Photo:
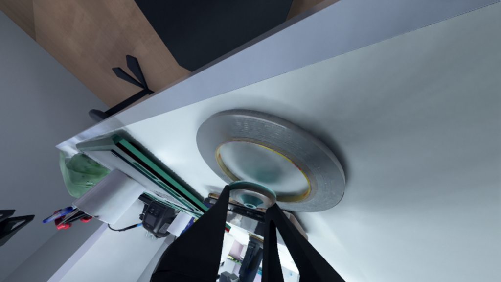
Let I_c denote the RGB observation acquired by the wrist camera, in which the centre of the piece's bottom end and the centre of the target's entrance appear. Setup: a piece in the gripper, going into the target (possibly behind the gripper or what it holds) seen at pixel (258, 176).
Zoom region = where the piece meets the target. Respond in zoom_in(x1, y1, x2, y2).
zoom_in(170, 70, 370, 270)
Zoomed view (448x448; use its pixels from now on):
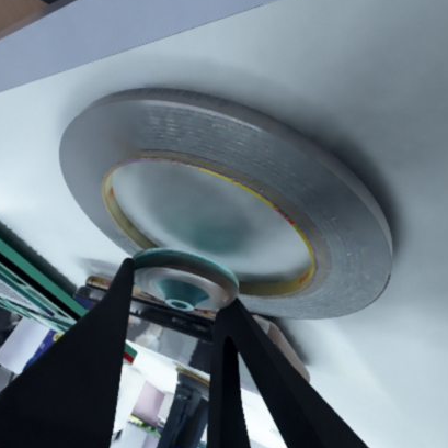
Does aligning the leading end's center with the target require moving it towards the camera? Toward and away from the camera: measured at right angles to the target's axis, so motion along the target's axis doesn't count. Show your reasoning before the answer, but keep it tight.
Leading end at (184, 269), target at (198, 238)
Gap along the axis ≈ 5.9 mm
Pushed straight in, it lands at (190, 256)
Its miss has a component of 19.7 px away from the camera
Scale that way ≈ 1.1 px/mm
Offset = 19.7 / 1.1 = 17.9 mm
=> yes
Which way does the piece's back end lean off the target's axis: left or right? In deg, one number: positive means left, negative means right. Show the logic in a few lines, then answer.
Leading end at (184, 269)
10 mm back along its center line: (179, 295)
If it were straight, that would be at (174, 293)
The difference has a component of 4.9 px right
At about 2.67 px/mm, that's 4.9 / 2.67 = 1.8 mm
Its back end leans asin(1.8 / 10) = 10° that way, so its leading end points left
=> -10
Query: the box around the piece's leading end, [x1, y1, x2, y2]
[135, 244, 236, 290]
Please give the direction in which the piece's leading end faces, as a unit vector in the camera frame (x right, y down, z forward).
[0.23, -0.75, 0.62]
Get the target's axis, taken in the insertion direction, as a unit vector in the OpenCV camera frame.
[0.40, -0.69, 0.60]
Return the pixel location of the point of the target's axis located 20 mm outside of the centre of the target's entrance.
(175, 288)
